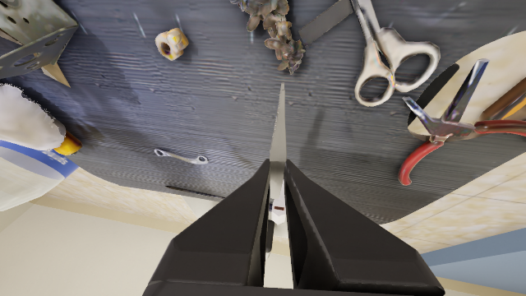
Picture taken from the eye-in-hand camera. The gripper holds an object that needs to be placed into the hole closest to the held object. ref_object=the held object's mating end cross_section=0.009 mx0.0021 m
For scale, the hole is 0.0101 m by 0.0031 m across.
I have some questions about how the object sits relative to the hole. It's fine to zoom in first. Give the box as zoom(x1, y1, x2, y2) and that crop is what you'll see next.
zoom(220, 130, 320, 230)
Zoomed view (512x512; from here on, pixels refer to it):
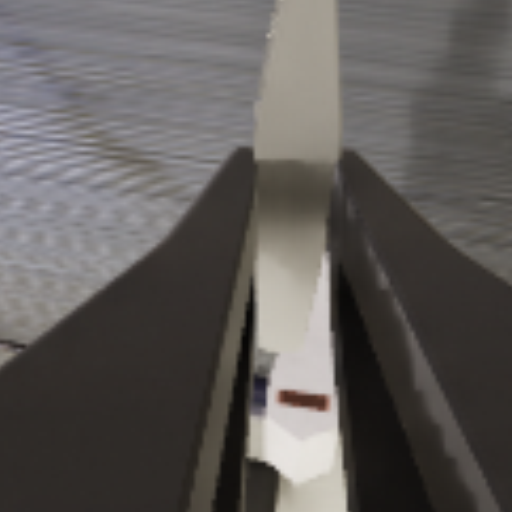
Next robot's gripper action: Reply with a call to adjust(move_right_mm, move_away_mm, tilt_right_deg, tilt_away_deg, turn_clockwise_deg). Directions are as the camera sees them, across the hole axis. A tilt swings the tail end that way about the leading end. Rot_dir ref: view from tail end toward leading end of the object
adjust(5.1, 3.0, -1, 5, 7)
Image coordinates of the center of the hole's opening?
(303, 400)
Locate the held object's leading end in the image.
(281, 347)
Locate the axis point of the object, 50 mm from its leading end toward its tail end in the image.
(290, 213)
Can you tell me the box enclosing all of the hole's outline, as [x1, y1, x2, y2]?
[279, 389, 327, 410]
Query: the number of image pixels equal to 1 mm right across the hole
4.7
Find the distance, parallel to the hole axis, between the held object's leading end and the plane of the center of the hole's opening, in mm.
29.9 mm
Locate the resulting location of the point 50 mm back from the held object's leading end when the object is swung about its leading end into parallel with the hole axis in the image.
(287, 186)
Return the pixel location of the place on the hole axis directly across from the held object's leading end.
(309, 335)
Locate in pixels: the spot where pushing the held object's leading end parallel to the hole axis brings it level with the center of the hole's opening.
(279, 411)
